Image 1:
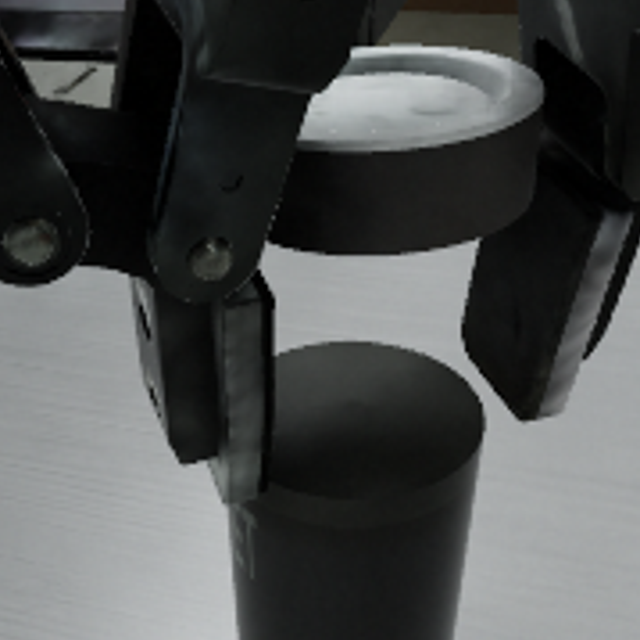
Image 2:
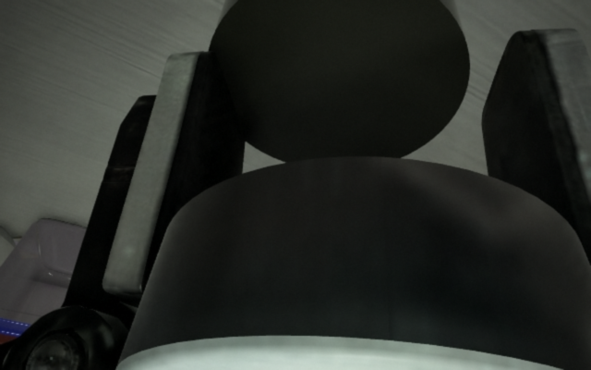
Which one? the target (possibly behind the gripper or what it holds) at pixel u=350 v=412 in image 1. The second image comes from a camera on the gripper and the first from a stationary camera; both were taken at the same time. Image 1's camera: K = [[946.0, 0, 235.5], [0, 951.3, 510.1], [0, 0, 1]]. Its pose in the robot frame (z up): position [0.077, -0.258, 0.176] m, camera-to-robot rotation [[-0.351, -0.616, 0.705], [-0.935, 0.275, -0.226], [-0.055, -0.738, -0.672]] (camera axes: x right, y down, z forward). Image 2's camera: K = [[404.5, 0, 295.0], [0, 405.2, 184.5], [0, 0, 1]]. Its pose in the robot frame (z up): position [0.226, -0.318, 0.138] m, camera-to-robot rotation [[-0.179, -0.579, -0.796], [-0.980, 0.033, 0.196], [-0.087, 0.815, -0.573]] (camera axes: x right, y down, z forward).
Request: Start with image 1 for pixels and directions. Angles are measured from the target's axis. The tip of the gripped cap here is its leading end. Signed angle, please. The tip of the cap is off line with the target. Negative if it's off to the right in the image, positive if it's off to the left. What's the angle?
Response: -2°
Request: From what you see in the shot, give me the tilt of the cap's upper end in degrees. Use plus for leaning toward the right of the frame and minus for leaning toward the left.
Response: -2°
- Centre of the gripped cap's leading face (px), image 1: [374, 191]
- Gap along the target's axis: 33.1 mm
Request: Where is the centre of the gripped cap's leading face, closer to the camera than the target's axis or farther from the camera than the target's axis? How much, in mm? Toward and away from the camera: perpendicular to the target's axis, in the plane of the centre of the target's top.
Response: Farther, 4.2 mm
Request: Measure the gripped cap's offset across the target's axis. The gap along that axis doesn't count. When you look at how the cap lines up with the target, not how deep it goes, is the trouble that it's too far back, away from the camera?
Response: Yes
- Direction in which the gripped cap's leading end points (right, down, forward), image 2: [0.10, -0.78, 0.62]
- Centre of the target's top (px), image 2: [333, 93]
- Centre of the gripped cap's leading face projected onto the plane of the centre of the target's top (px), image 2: [357, 78]
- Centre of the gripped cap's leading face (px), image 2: [357, 288]
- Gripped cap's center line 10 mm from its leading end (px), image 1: [375, 112]
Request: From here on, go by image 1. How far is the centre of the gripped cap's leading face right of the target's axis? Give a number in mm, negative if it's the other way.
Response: 2.2
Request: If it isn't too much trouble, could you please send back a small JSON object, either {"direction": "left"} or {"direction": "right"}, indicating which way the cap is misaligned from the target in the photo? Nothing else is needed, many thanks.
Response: {"direction": "right"}
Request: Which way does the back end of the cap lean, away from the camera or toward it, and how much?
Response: Away from the camera, 3 degrees.
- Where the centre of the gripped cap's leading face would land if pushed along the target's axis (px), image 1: [365, 396]
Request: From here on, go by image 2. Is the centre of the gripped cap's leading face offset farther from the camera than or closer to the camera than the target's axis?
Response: Closer
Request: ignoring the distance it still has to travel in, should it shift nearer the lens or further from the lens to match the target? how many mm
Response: further from the lens, 3.1 mm
